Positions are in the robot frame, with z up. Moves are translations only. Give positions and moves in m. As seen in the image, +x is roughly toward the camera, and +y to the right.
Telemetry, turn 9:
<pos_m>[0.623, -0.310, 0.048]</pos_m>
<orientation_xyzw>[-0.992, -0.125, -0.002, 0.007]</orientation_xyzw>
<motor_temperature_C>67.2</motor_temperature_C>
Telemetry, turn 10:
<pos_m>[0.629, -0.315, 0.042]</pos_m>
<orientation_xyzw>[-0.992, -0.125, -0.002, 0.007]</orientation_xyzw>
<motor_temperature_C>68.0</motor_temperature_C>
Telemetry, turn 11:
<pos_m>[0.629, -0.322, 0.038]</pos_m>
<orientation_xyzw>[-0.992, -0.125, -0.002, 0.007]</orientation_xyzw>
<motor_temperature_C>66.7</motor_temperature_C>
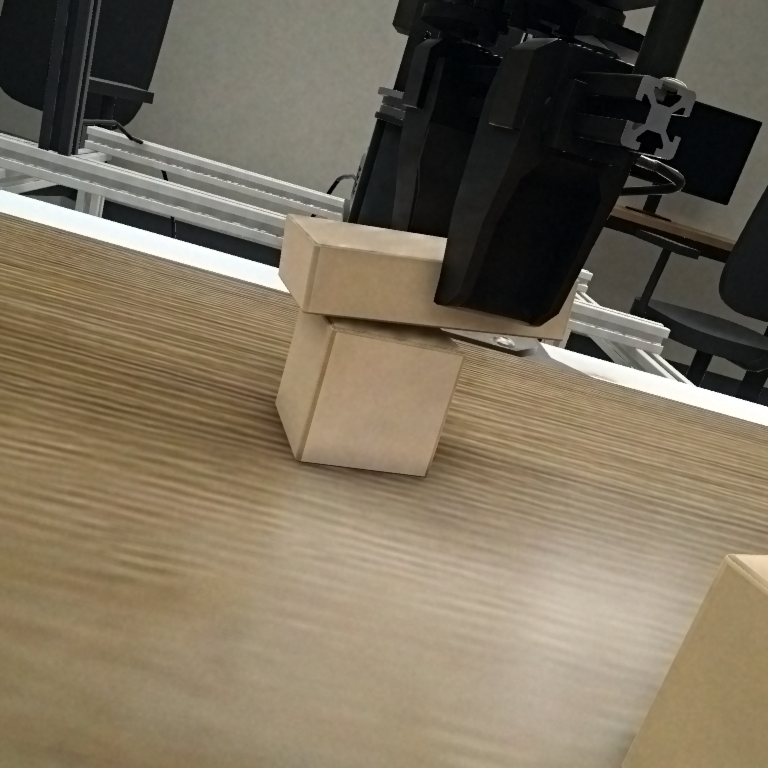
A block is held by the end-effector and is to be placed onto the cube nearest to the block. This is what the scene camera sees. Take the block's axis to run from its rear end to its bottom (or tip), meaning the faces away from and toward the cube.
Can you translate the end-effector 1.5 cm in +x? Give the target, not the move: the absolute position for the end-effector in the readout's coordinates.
[0.644, -0.322, 0.038]
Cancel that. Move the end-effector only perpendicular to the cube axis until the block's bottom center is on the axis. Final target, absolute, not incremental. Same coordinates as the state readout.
[0.634, -0.330, 0.038]
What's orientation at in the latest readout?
[-0.992, -0.125, -0.002, 0.007]
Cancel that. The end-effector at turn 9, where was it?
[0.623, -0.310, 0.048]
